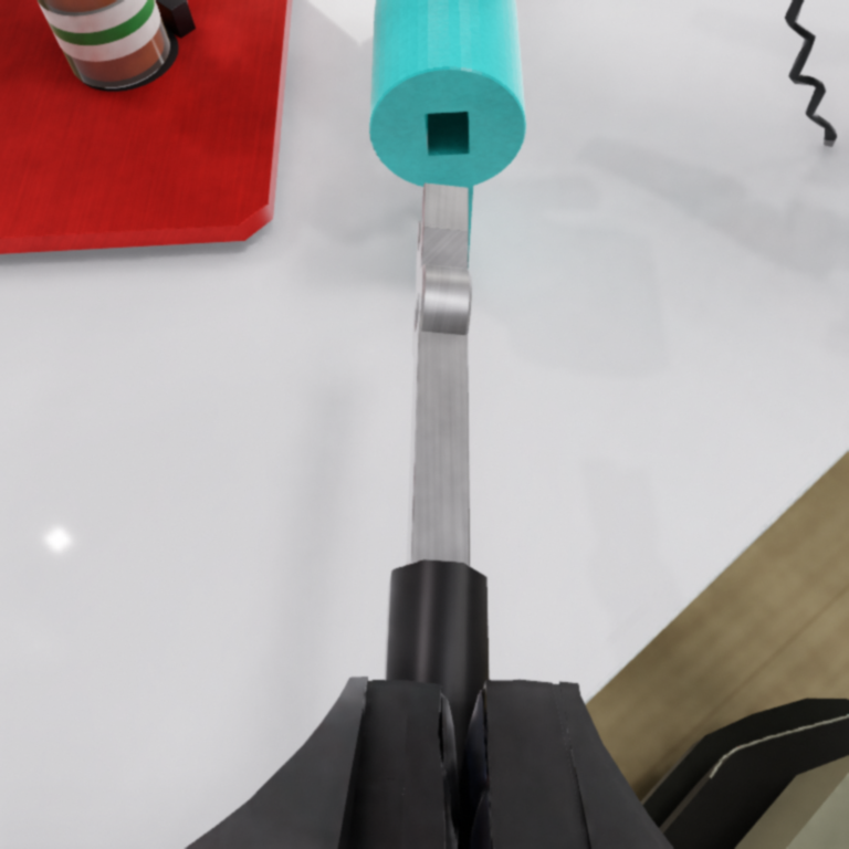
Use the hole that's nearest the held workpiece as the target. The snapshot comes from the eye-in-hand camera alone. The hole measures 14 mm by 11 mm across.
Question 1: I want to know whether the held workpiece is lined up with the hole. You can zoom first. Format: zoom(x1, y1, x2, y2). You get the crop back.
zoom(280, 0, 720, 440)
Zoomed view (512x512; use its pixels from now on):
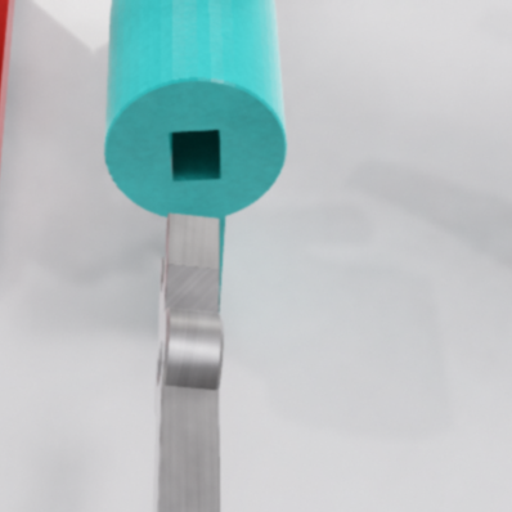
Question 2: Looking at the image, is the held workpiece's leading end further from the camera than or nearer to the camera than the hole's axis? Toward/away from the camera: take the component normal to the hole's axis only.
Nearer
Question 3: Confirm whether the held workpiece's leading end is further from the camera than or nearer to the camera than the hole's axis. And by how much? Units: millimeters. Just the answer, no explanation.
8.5 mm nearer
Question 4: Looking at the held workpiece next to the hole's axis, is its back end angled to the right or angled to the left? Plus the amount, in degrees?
1 degree left
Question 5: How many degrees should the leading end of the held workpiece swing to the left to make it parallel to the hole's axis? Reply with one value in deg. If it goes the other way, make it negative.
1
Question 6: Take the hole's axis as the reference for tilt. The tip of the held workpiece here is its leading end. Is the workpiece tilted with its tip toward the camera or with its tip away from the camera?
It's tilted 6° with its tip away from the camera.
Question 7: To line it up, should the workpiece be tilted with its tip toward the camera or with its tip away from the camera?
Tilt it 6° with its tip toward the camera.
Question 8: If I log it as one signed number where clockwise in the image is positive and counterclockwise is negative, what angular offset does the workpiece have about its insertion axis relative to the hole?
10°
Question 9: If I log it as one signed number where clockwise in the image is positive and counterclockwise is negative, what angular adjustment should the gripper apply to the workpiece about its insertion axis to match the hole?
-10°
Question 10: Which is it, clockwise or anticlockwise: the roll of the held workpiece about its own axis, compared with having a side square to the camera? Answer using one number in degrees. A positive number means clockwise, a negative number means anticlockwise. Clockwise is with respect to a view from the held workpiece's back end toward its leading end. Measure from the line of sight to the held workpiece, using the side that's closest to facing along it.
7
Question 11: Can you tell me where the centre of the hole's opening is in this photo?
[195, 156]
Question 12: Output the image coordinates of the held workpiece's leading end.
[189, 240]
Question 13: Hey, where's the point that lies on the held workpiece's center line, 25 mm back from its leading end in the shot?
[188, 332]
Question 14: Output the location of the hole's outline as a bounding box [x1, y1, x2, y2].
[168, 129, 220, 181]
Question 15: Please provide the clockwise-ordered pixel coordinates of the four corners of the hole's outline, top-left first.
[168, 132], [219, 129], [220, 179], [172, 181]
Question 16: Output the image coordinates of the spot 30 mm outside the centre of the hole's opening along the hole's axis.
[197, 259]
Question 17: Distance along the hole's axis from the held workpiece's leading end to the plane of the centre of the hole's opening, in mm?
32.5 mm
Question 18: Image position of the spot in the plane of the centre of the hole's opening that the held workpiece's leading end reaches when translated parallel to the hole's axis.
[187, 125]
